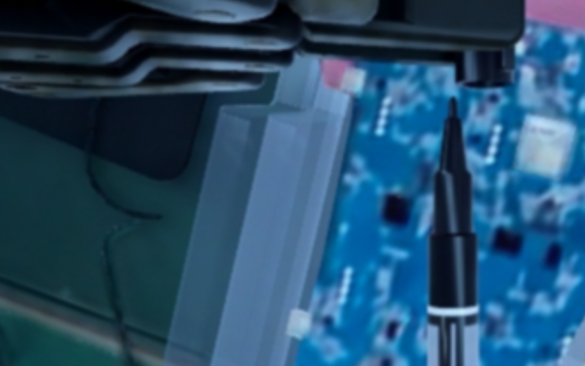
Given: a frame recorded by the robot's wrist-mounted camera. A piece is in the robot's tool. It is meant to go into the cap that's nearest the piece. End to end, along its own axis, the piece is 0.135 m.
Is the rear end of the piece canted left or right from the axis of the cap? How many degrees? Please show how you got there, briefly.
Leading end at [453, 96]
50 mm back along its center line: [452, 355]
If it were straight, that would be at [450, 357]
The difference has a component of 1.8 px right
At about 5.2 px/mm, that's 1.8 / 5.2 = 0.3 mm
Its rear end leans asin(0.3 / 50) = 0° that way
So: 0 degrees

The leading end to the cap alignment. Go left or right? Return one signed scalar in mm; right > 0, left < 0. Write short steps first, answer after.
Leading end at [453, 96], cap at [484, 83]
Gap along the axis ≈ 1.7 mm
Pushed straight in, it lands at [453, 87]
Its miss has a component of 30.8 px left
Scale that way ≈ 5.32 px/mm
Offset = 30.8 / 5.32 = 5.8 mm
So: +5.8

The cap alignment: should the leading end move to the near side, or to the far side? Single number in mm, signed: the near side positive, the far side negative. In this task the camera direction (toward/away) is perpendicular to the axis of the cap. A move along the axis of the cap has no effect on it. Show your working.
Leading end at [453, 96], cap at [484, 83]
Gap along the axis ≈ 1.7 mm
Pushed straight in, it lands at [453, 87]
Its miss has a component of 3.8 px to the far side
Scale that way ≈ 0.81 px/mm
Offset = 3.8 / 0.81 = 4.7 mm
So: +4.7

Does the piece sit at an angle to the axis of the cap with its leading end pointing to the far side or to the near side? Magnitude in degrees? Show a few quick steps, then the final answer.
Leading end at [453, 96]
50 mm back along its center line: [452, 355]
If it were straight, that would be at [450, 357]
The difference has a component of 1.6 px to the far side
At about 1.05 px/mm, that's 1.6 / 1.05 = 1.5 mm
Its rear end leans asin(1.5 / 50) = 2° that way, so its leading end points to the near side
So: 2 degrees to the near side
